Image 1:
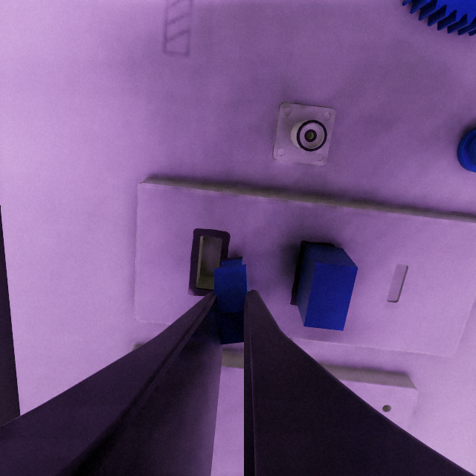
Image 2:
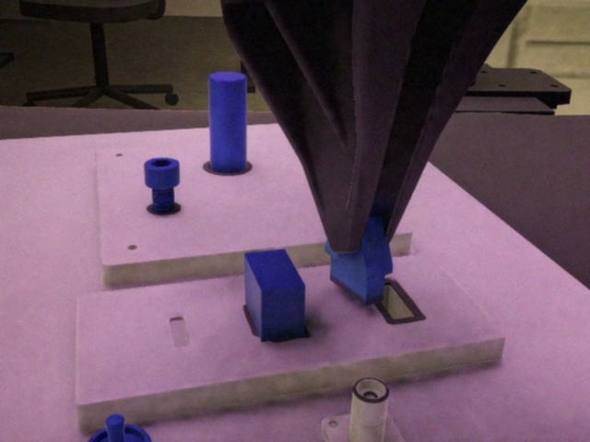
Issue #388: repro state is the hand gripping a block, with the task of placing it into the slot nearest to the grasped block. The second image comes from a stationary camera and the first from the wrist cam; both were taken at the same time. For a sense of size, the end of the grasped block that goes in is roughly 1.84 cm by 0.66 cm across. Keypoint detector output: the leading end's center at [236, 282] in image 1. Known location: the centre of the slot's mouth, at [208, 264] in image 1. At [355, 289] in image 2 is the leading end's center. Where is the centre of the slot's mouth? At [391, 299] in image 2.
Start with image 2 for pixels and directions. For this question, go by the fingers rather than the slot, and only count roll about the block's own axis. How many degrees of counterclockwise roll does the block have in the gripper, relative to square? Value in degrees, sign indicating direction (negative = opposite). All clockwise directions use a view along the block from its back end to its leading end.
4
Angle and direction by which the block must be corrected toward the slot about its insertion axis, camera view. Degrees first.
16° clockwise
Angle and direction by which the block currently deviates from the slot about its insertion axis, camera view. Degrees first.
16° counterclockwise
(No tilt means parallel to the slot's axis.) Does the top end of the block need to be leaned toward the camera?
Yes
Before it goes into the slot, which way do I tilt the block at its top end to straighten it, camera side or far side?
Camera side
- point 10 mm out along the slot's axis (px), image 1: [205, 276]
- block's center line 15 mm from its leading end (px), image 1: [235, 306]
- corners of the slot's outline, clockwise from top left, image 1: [200, 235], [222, 238], [216, 291], [195, 288]
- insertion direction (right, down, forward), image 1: [0.03, -0.31, 0.95]
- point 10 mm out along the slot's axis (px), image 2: [394, 271]
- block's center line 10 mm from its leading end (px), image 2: [357, 260]
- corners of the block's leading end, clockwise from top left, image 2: [329, 279], [346, 274], [383, 300], [365, 306]
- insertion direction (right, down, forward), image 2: [-0.03, 0.90, 0.44]
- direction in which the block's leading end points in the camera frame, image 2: [-0.02, 0.91, 0.41]
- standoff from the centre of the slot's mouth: 2.3 mm
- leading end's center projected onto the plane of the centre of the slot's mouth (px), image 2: [355, 296]
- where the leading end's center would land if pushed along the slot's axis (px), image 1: [237, 279]
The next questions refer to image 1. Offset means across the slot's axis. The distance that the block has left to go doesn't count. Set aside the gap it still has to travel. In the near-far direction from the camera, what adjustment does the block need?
Move it nearer the camera.
